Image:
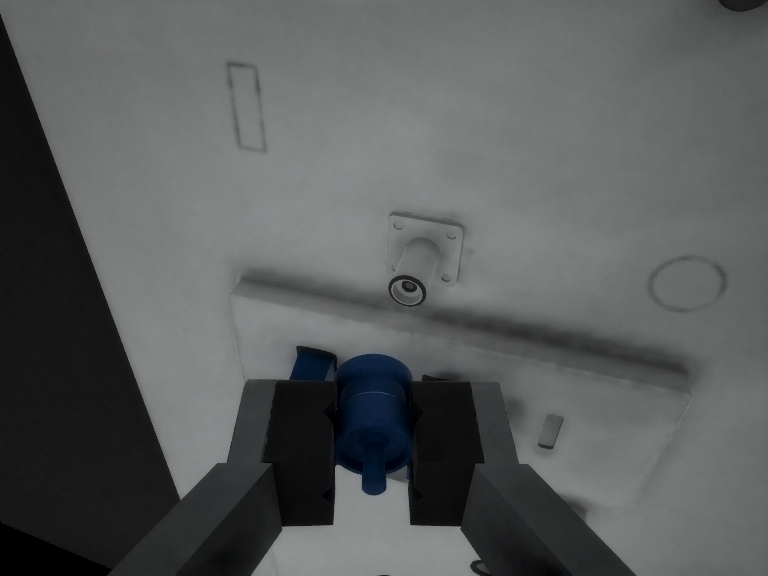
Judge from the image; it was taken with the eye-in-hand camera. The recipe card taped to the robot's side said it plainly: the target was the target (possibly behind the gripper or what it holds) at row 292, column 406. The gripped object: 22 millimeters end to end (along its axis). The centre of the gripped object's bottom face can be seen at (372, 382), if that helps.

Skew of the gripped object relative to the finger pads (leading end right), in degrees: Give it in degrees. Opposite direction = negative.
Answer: 0
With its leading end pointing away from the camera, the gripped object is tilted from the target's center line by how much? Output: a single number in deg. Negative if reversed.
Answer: +9
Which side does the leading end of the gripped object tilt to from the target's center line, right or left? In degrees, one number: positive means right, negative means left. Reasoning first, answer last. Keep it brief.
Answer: Leading end at (372, 382)
20 mm back along its center line: (373, 475)
If it were straight, that would be at (335, 477)
The difference has a component of 34.7 px right
At about 6.59 px/mm, that's 34.7 / 6.59 = 5.3 mm
Its back end leans asin(5.3 / 20) = 15° that way, so its leading end points left
Answer: -15
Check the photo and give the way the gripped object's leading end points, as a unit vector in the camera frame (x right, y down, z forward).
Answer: [-0.02, -0.57, 0.82]
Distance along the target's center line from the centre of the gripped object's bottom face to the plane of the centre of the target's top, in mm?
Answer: 26.3 mm
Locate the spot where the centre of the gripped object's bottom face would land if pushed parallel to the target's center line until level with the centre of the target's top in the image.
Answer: (408, 293)
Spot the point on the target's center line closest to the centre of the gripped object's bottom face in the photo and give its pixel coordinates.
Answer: (370, 381)
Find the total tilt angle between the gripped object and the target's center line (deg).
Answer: 18°
